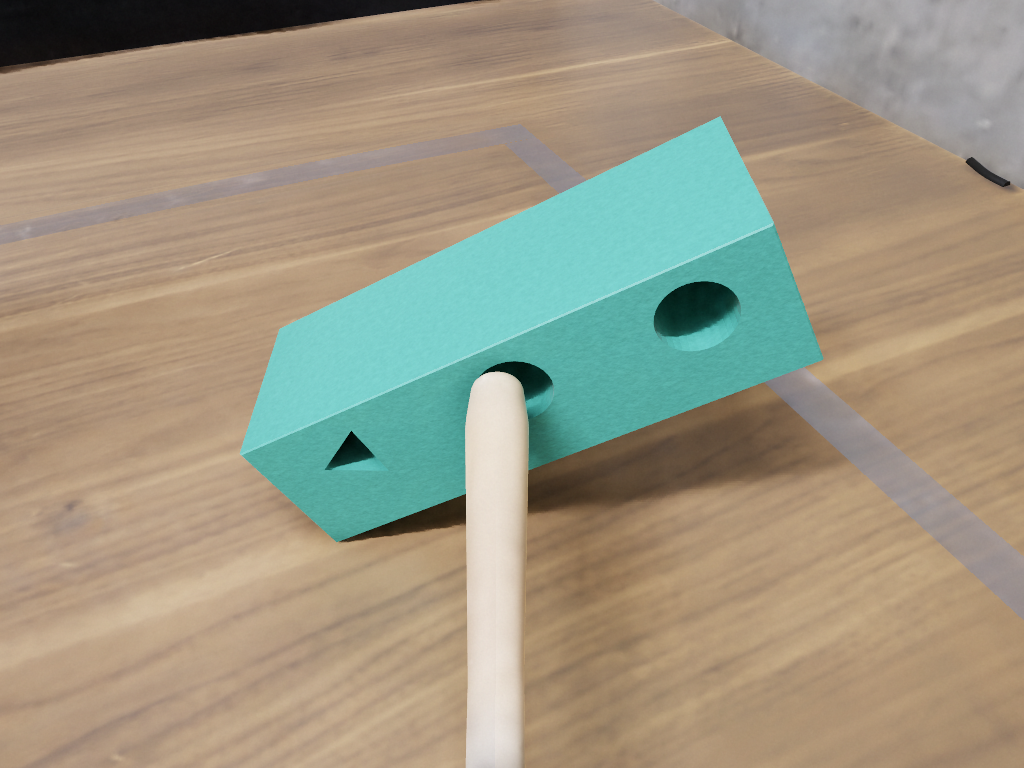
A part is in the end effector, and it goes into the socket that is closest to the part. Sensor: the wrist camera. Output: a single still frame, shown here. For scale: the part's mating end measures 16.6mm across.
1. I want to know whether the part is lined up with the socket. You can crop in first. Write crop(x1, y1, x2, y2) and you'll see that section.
crop(340, 330, 640, 630)
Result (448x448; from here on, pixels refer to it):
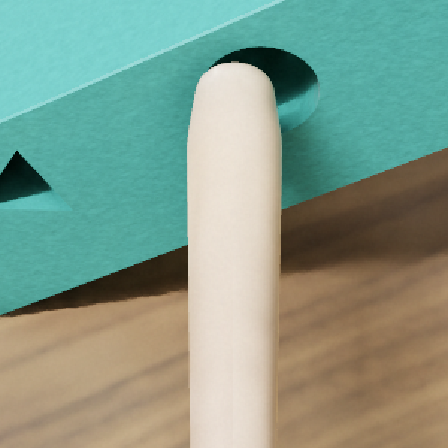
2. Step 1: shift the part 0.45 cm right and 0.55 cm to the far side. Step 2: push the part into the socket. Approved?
Not yet. Swing the part's rear end 12° to the near side, pivoting on its leading end. Then make that move, and slide it straight in.
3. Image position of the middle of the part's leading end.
(235,78)
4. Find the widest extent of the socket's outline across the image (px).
120 px
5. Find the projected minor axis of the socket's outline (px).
89 px
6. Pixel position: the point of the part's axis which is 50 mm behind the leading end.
(233,330)
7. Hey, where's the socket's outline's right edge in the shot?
(320,92)
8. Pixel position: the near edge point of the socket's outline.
(259,46)
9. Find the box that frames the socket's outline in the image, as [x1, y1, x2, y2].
[199, 47, 319, 136]
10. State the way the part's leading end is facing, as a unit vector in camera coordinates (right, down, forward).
[-0.01, -0.80, 0.60]
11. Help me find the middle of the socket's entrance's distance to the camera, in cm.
22.9 cm
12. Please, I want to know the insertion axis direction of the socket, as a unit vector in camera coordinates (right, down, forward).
[-0.02, -0.66, 0.75]
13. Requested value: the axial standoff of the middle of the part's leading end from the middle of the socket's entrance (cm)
0.19 cm
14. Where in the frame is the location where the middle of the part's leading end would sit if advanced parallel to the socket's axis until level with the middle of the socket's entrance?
(234,71)
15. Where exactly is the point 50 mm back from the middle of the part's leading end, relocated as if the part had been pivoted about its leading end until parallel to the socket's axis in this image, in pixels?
(236,294)
